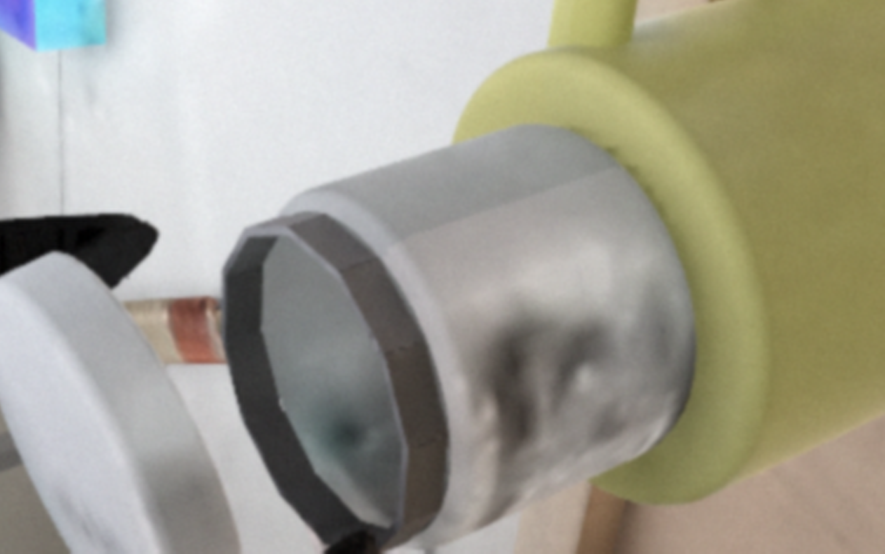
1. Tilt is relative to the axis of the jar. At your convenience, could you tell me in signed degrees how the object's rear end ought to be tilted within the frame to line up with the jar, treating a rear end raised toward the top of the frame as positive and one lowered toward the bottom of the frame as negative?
+8°

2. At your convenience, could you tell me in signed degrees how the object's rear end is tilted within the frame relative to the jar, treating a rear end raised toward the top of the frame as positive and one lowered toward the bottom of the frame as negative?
-8°

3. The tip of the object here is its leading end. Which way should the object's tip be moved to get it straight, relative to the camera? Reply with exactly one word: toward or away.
away

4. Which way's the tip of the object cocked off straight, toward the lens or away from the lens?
Toward

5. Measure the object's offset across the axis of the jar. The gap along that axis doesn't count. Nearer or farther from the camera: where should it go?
nearer

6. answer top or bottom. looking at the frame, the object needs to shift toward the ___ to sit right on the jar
bottom
